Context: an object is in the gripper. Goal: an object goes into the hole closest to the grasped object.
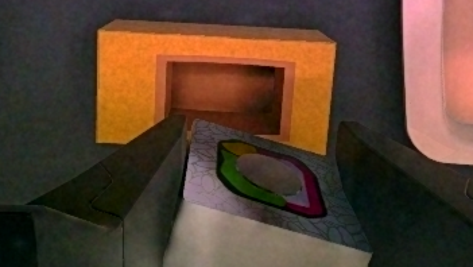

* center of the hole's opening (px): (223, 98)
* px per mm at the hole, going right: 2.9
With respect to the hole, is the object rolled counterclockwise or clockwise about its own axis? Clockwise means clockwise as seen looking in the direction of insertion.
clockwise
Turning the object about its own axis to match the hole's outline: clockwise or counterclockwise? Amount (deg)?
counterclockwise, 14 degrees
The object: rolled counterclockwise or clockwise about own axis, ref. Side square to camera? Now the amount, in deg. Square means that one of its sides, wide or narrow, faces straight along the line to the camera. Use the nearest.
clockwise, 24 degrees
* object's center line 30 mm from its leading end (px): (258, 247)
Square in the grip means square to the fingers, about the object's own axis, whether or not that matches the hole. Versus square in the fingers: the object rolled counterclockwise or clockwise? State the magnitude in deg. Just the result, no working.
clockwise, 15 degrees
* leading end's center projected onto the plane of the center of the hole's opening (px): (241, 125)
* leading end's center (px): (249, 171)
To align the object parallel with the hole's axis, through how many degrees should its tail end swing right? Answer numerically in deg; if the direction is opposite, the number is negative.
1
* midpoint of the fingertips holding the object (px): (255, 138)
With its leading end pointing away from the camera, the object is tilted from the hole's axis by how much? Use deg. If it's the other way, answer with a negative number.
-3
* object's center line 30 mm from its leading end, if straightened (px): (260, 241)
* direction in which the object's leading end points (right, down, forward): [0.03, -0.19, 0.98]
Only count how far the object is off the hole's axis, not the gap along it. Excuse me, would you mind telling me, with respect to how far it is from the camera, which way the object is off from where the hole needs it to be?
Too far from the camera
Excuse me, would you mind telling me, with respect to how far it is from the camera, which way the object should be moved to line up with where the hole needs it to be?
Nearer the camera
